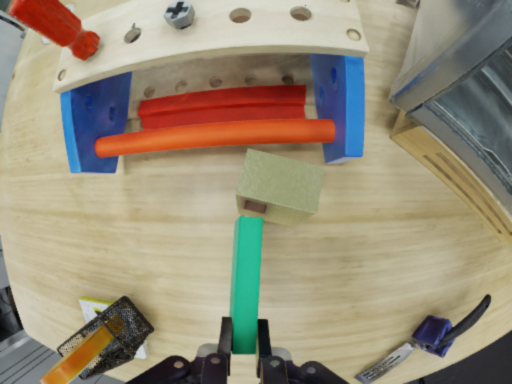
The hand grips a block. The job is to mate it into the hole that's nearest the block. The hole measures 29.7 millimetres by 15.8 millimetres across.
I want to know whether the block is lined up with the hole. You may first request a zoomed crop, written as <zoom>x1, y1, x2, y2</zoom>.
<zoom>110, 134, 360, 384</zoom>
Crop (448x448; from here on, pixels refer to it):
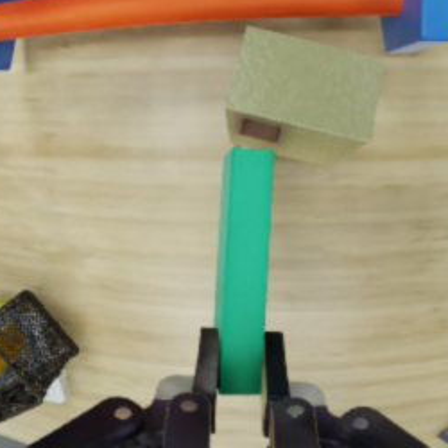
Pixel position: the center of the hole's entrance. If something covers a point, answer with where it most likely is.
[259, 130]
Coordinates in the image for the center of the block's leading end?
[246, 153]
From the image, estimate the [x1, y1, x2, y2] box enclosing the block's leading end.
[223, 146, 274, 160]
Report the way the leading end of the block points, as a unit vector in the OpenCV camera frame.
[0.05, -0.96, 0.26]
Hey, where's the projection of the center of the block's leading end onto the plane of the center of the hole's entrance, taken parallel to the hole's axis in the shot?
[253, 128]
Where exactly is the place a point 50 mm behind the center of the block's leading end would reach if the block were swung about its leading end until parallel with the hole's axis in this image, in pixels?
[215, 281]
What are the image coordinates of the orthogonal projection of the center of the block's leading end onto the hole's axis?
[252, 155]
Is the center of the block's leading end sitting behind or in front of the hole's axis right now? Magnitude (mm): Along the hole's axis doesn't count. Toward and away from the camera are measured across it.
Unclear from this view: somewhere between 12.0 mm in front and 2.0 mm behind. A closer look or another angle would help.
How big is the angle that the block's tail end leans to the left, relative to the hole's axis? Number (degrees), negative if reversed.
-10
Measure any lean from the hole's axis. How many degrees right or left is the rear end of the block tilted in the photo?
10° right.
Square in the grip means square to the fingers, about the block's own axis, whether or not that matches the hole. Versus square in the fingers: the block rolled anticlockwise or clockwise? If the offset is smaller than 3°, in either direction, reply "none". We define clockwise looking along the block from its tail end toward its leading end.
Clockwise
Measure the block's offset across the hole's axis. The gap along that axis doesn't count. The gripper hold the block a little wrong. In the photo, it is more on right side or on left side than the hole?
Left side
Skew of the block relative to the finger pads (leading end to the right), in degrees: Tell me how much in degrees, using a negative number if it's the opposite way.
0
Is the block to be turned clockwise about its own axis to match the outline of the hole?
No
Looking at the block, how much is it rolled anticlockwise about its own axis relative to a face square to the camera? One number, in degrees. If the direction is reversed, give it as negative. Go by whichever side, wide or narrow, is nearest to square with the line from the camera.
-9
